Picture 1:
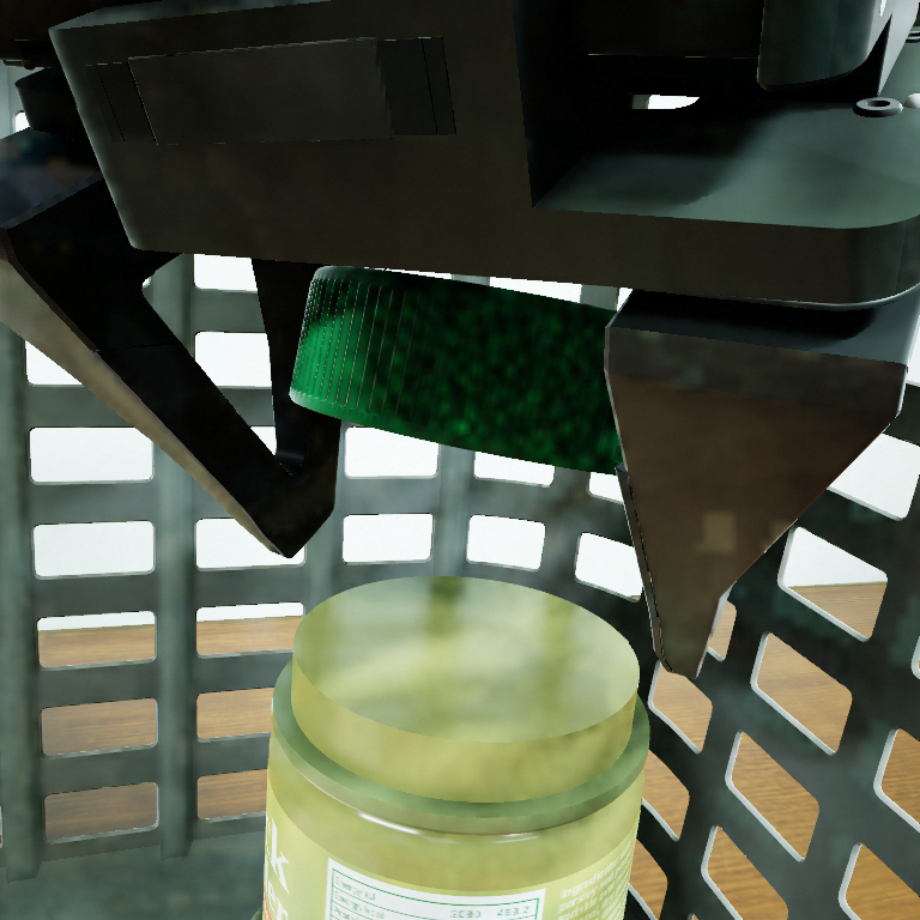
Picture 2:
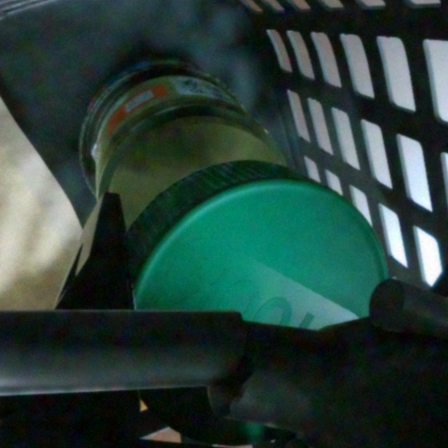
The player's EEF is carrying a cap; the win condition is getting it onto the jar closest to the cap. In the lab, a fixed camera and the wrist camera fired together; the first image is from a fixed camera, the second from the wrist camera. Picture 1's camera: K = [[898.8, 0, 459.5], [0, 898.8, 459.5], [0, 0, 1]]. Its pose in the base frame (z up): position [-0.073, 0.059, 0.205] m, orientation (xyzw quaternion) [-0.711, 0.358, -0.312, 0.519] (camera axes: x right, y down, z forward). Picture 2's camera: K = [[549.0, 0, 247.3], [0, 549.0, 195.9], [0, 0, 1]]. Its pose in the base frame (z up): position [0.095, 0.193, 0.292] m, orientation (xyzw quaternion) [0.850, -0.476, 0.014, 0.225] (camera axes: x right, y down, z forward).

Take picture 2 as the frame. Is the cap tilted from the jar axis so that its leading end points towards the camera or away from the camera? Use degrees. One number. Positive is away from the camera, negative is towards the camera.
+6
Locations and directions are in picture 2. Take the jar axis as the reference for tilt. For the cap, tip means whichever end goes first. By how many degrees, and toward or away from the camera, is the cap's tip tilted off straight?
6 degrees, away from the camera.
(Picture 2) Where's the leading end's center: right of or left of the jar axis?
Right
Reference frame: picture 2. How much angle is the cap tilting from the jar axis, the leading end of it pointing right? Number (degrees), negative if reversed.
-9
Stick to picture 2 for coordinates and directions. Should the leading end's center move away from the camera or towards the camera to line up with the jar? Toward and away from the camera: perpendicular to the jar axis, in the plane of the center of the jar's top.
Towards
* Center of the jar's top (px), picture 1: [467, 642]
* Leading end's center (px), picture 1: [502, 434]
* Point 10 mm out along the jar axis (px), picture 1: [471, 589]
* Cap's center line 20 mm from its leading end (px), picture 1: [527, 308]
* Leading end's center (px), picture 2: [239, 287]
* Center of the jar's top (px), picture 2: [204, 214]
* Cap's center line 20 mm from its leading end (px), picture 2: [268, 319]
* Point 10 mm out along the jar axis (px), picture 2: [209, 227]
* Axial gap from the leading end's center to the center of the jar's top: 38.5 mm
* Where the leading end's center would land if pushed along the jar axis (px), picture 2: [212, 225]
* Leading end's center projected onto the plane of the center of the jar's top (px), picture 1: [483, 655]
